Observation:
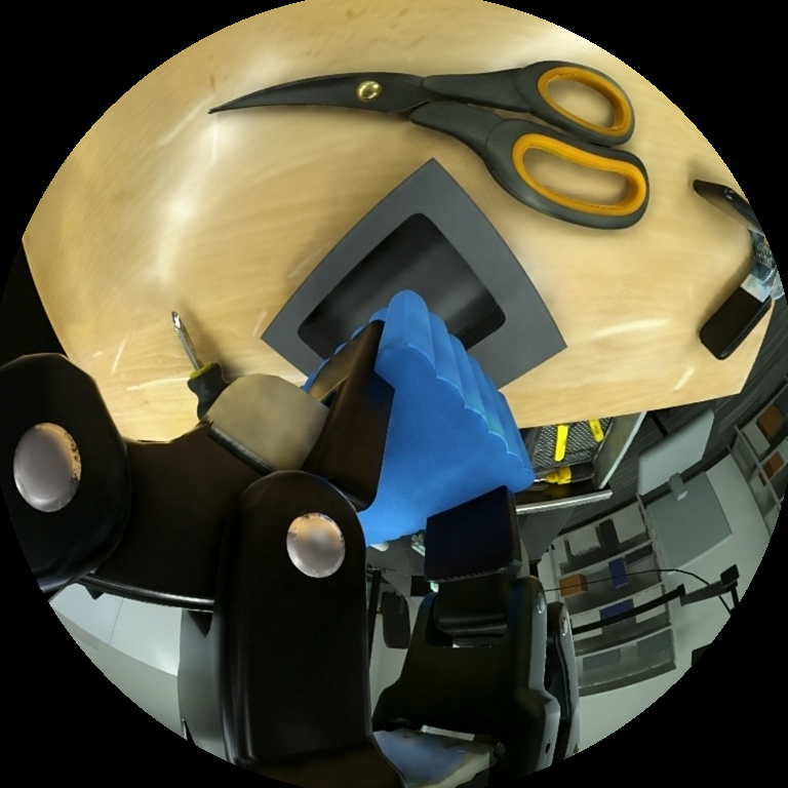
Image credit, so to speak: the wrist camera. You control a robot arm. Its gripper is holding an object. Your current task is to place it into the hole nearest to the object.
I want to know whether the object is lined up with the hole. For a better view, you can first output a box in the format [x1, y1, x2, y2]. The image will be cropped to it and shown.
[160, 30, 600, 470]
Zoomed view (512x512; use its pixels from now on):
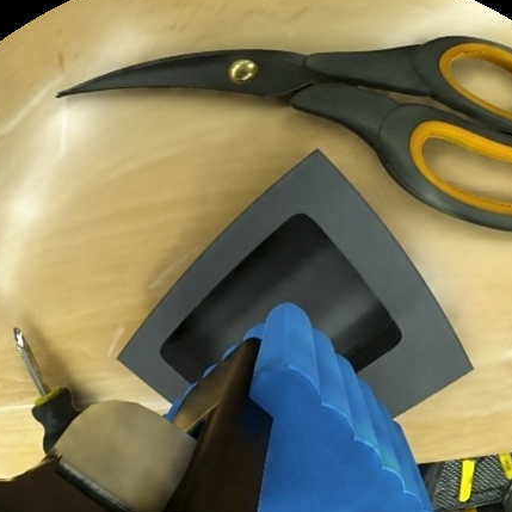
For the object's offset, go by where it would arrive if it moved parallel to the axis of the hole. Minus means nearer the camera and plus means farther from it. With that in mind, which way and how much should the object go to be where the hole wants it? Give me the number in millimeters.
-13.7 mm
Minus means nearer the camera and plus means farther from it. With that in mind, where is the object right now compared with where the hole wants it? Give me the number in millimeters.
+13.7 mm
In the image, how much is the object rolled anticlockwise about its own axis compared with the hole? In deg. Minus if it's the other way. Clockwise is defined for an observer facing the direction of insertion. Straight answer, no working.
0
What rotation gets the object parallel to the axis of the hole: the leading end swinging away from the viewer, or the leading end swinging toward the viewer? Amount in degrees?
toward, 2 degrees
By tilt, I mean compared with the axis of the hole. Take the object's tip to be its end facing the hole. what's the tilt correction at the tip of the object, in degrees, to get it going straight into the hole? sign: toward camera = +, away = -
+2°
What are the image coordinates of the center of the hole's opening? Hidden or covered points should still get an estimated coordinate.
[274, 343]
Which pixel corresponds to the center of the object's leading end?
[258, 444]
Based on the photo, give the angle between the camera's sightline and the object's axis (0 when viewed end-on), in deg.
42 degrees
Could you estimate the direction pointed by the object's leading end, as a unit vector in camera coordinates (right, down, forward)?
[0.06, -0.61, 0.79]
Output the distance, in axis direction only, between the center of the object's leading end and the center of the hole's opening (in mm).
30.3 mm
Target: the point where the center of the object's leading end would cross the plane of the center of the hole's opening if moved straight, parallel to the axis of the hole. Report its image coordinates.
[269, 380]
